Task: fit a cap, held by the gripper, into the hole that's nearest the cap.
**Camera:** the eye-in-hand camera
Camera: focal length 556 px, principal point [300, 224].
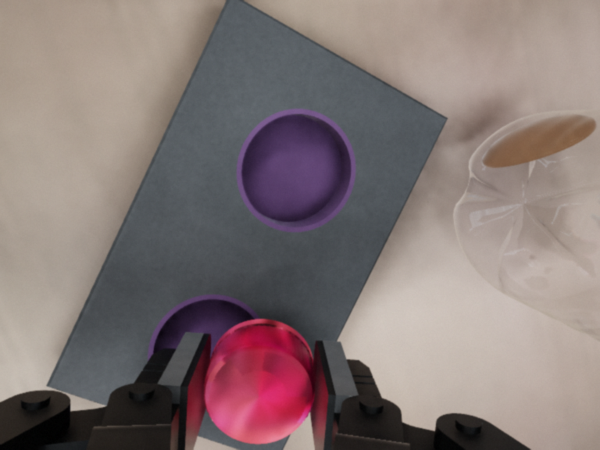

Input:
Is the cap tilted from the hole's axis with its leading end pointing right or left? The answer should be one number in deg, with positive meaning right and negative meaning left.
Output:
12

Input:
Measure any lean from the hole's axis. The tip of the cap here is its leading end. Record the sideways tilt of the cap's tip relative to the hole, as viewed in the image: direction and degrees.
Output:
Right, 12°

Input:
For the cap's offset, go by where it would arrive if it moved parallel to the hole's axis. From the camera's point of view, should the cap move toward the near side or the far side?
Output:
Toward the near side.

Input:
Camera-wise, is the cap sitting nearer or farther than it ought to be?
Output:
farther

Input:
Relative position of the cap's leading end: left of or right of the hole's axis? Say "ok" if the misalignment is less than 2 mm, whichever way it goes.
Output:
Right

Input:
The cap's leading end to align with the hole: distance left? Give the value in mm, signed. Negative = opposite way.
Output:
14
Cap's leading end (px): [261, 367]
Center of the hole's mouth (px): [209, 352]
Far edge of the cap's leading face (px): [274, 412]
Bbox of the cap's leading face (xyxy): [210, 318, 313, 413]
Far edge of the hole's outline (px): [223, 401]
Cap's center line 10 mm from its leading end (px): [260, 384]
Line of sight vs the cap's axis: 28 degrees
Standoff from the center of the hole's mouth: 9 mm
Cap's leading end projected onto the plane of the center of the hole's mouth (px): [257, 355]
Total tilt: 12 degrees
